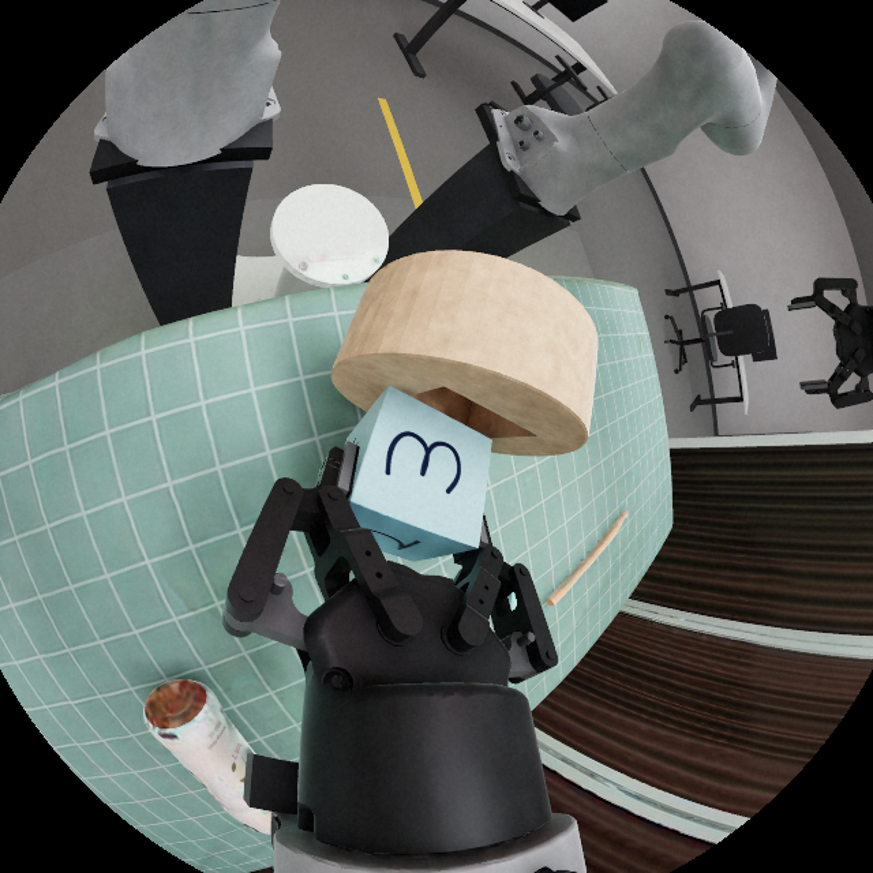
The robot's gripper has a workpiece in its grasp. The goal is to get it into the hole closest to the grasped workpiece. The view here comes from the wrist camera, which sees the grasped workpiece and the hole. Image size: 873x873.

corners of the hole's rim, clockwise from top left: (381, 404), (444, 386), (537, 435), (463, 439)
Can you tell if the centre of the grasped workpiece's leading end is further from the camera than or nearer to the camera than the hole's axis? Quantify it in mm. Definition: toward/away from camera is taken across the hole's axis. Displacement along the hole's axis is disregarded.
Can't tell exactly from this view: somewhere between 10 mm further and 23 mm further. A closer look or another angle would help.
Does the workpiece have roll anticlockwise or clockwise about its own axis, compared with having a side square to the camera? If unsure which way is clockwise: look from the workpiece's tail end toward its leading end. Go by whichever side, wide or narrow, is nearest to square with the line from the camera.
clockwise
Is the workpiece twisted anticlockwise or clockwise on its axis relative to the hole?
anticlockwise
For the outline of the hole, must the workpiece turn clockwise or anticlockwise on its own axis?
clockwise
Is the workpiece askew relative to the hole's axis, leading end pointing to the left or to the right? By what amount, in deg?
2° left
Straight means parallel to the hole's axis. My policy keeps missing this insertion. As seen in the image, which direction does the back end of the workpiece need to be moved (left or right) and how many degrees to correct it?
Left, 2 degrees
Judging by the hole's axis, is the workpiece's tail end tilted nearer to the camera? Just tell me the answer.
yes
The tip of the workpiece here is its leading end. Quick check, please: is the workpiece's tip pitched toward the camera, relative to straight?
No
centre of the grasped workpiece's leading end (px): (414, 438)
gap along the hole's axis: 15 mm
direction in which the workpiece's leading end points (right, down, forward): [0.18, -0.82, 0.55]
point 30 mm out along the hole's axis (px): (443, 467)
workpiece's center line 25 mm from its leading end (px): (405, 473)
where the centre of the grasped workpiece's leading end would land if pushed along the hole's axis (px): (420, 415)
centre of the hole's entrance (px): (456, 419)
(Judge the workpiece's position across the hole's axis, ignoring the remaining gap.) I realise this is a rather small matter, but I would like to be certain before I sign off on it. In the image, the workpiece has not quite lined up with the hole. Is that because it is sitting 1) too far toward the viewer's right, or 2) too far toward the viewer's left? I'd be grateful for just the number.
2
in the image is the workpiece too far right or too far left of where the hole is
too far left
